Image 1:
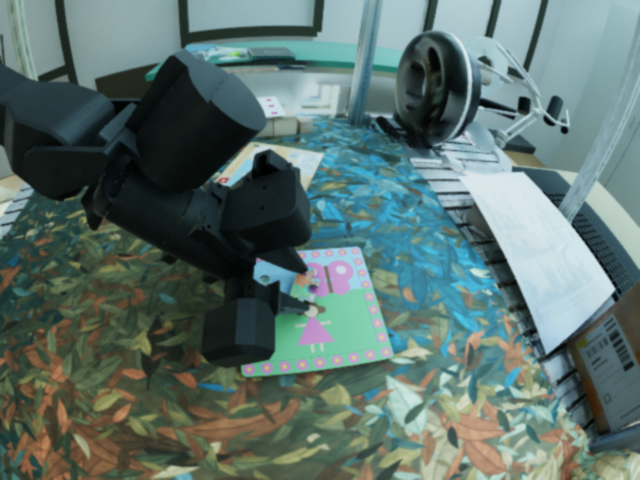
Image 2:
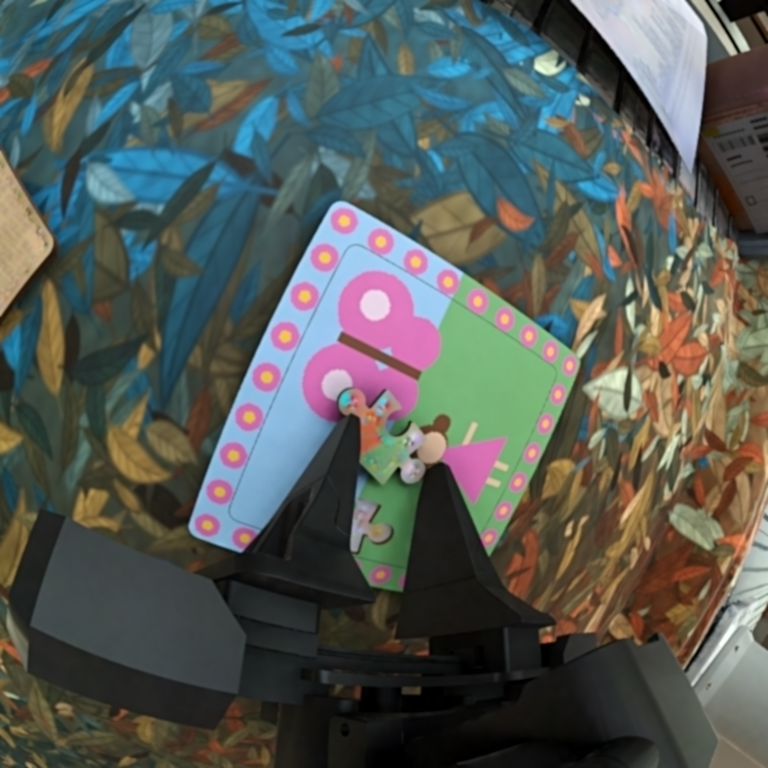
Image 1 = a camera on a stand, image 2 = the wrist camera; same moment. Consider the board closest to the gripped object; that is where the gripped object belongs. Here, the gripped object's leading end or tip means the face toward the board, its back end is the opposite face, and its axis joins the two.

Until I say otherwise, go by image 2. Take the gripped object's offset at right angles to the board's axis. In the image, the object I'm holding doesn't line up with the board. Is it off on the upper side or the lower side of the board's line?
upper
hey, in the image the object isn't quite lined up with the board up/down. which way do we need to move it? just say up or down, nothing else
down
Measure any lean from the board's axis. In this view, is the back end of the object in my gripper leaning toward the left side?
No
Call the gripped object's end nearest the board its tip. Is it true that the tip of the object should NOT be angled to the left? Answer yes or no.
yes
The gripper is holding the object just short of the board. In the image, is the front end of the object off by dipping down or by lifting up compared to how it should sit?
up
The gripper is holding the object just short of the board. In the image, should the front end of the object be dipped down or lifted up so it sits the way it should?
down
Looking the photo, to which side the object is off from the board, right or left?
Left
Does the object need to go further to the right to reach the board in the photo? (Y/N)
Y
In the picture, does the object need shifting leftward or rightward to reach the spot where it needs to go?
It needs shifting rightward.
